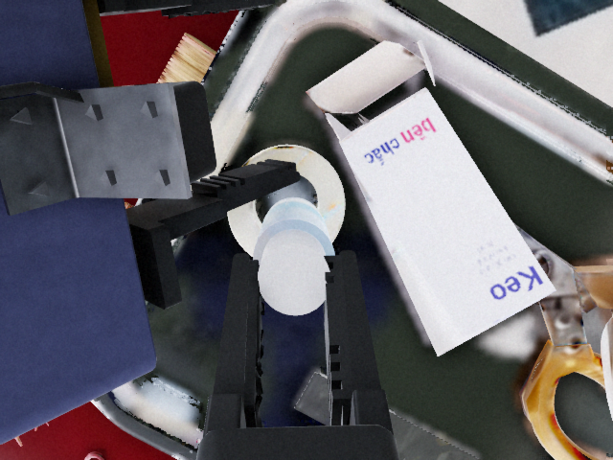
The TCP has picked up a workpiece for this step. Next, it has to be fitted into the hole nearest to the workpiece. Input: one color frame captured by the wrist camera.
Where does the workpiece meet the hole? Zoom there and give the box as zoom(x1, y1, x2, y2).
zoom(210, 130, 360, 280)
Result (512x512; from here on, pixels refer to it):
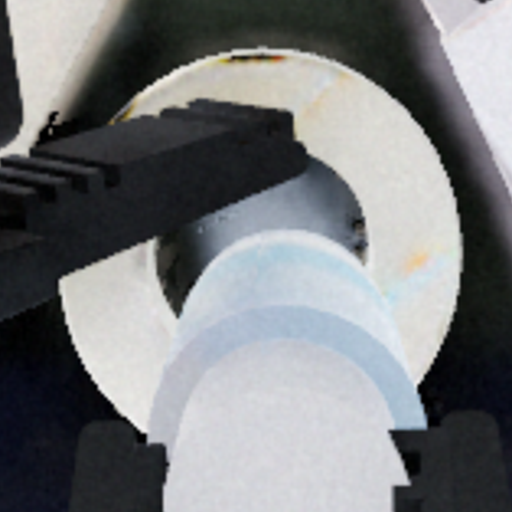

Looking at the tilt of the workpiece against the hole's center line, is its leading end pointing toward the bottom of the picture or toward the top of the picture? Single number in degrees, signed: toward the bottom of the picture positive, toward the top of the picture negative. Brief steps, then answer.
Leading end at (287, 330)
50 mm back along its center line: (287, 415)
If it were straight, that would be at (292, 412)
The difference has a component of 2.3 px toward the bottom of the picture
At about 12.08 px/mm, that's 2.3 / 12.08 = 0.2 mm
Its rear end leans asin(0.2 / 50) = 0° that way
Answer: 0

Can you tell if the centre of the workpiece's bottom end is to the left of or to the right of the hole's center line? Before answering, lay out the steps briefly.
Leading end at (287, 330), hole at (259, 261)
Gap along the axis ≈ 28.6 mm
Pushed straight in, it lands at (285, 297)
Its miss has a component of 25.9 px right
Scale that way ≈ 8.52 px/mm
Offset = 25.9 / 8.52 = 3.0 mm
Answer: right

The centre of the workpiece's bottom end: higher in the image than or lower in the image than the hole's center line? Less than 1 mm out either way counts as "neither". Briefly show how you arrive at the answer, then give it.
Leading end at (287, 330), hole at (259, 261)
Gap along the axis ≈ 28.6 mm
Pushed straight in, it lands at (285, 297)
Its miss has a component of 35.6 px toward the bottom of the picture
Scale that way ≈ 8.52 px/mm
Offset = 35.6 / 8.52 = 4.2 mm
Answer: lower
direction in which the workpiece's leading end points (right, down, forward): [-0.02, -0.14, 0.99]
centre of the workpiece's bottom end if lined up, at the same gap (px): (258, 290)
